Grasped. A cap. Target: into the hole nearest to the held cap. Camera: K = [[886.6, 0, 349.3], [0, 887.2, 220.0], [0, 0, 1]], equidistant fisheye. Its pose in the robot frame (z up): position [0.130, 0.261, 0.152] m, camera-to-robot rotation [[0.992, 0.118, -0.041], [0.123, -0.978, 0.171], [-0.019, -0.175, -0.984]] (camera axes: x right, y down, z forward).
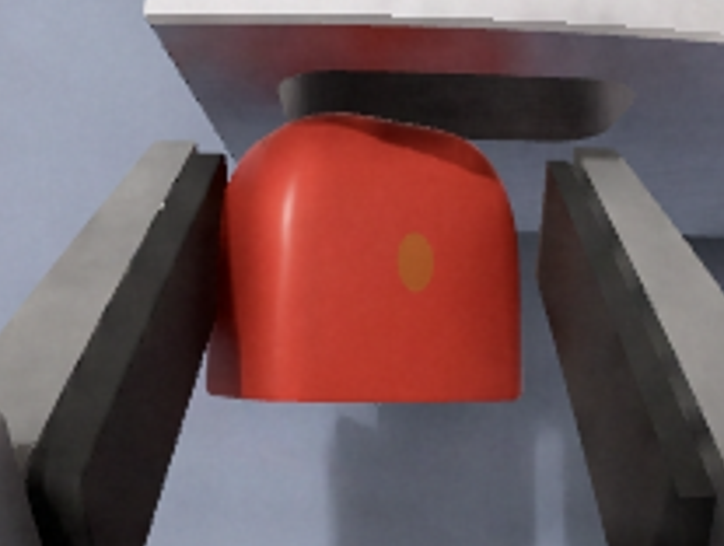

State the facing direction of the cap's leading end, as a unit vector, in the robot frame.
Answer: [-0.10, 0.99, 0.00]

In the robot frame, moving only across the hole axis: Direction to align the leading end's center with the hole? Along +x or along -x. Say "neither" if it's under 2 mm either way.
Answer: +x

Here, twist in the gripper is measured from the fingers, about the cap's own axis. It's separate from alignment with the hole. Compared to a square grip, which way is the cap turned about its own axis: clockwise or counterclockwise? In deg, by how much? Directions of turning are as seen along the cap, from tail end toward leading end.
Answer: 31° clockwise

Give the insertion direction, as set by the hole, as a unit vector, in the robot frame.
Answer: [-0.09, 1.00, 0.00]

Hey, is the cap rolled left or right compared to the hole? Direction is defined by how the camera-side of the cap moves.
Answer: right

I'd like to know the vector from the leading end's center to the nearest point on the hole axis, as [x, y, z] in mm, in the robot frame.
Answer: [7.9, 0.7, -0.1]

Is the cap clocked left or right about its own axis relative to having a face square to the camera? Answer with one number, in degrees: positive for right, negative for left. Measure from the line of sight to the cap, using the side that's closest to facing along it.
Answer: +30

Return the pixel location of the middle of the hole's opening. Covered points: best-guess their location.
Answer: (454, 110)

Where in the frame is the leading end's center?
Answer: (371, 129)

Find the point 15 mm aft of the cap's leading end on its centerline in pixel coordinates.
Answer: (368, 286)

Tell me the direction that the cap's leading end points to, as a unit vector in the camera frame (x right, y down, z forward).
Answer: [0.02, -0.98, 0.17]

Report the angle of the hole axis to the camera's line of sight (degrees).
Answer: 73

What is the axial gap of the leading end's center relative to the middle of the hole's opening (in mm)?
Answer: 2.3

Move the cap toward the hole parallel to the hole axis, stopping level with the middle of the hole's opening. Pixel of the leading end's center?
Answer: (372, 107)

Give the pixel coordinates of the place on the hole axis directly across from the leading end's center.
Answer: (454, 132)

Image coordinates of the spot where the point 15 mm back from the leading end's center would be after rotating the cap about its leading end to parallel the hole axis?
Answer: (367, 286)
